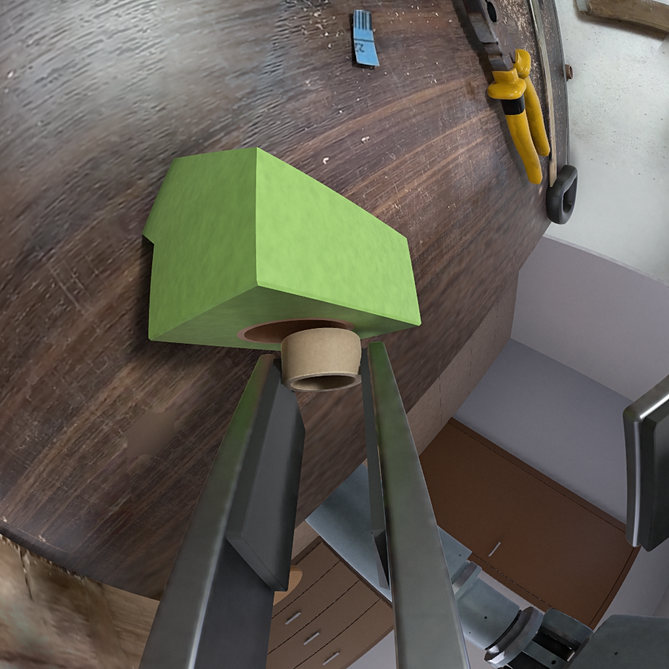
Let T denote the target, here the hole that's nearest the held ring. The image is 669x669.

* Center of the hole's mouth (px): (295, 332)
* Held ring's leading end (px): (320, 342)
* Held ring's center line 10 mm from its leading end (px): (323, 379)
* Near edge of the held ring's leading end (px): (320, 327)
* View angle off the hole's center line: 78 degrees
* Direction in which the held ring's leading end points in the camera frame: [-0.09, -0.93, 0.35]
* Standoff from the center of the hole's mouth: 2 mm
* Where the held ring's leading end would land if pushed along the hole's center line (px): (319, 333)
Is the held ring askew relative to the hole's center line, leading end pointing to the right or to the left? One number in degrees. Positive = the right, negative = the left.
1
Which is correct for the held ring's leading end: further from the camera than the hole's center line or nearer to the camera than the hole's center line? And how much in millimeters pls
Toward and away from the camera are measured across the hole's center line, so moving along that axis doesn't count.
Further, 4 mm
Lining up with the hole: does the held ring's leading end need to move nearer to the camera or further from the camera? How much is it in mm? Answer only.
Nearer, 4 mm
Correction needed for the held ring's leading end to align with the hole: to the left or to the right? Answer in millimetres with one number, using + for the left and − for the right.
6
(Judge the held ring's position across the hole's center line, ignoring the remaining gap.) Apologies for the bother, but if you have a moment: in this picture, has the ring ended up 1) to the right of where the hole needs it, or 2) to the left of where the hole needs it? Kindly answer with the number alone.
1
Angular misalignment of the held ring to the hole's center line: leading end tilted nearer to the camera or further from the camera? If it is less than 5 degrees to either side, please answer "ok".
Further
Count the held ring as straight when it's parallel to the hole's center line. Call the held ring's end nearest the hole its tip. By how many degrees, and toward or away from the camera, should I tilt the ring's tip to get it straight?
10 degrees, toward the camera.
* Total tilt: 10 degrees
